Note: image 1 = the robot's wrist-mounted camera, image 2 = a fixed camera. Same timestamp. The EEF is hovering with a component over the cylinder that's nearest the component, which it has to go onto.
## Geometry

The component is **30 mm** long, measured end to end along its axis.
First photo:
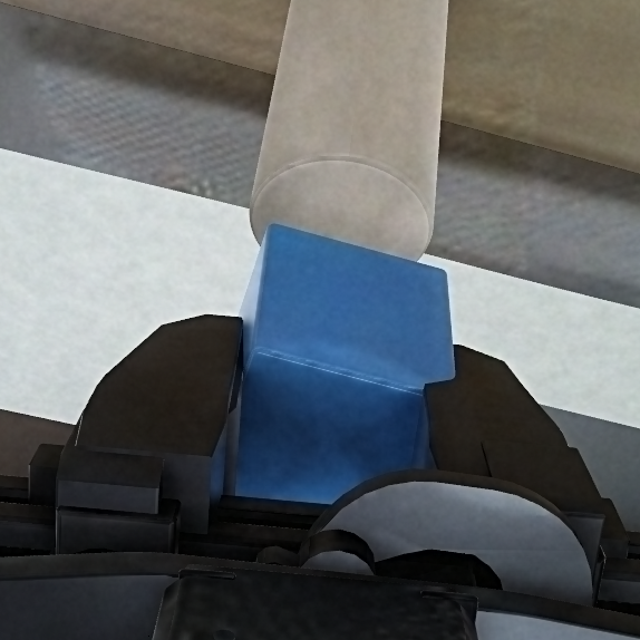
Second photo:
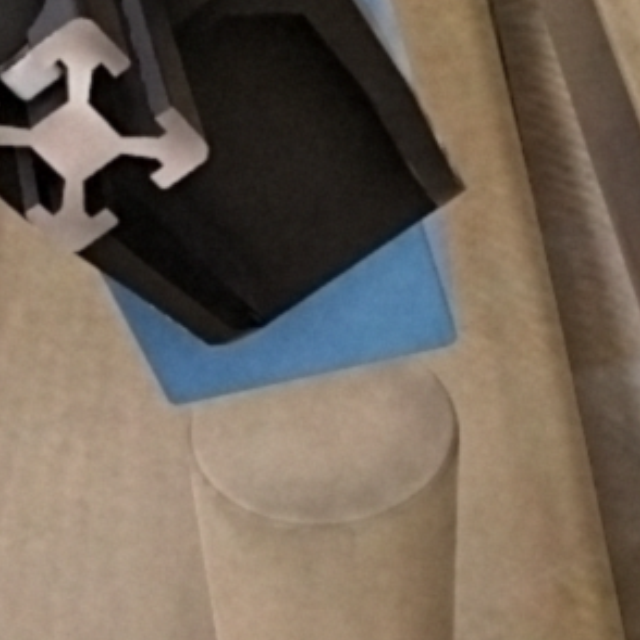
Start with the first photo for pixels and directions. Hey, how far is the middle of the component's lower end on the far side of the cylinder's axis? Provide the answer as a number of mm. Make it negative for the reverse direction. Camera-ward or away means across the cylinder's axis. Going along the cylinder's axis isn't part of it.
0
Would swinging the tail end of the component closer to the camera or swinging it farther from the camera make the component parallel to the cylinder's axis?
farther
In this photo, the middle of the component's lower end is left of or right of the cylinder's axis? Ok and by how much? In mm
0 mm
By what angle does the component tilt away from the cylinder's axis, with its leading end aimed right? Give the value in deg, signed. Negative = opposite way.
-3
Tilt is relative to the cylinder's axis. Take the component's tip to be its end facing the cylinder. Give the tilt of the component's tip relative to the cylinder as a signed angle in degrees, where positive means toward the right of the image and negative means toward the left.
-3°
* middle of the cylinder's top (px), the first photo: (339, 227)
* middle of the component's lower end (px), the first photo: (330, 320)
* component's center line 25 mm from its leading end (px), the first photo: (325, 430)
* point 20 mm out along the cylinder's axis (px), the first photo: (326, 322)
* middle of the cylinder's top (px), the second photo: (322, 422)
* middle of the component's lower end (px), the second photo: (311, 283)
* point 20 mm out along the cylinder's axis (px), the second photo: (313, 283)
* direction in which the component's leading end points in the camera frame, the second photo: [0.25, 0.65, 0.72]
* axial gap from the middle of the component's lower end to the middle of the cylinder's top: 20 mm
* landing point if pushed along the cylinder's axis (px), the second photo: (320, 419)
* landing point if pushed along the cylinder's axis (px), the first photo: (342, 227)
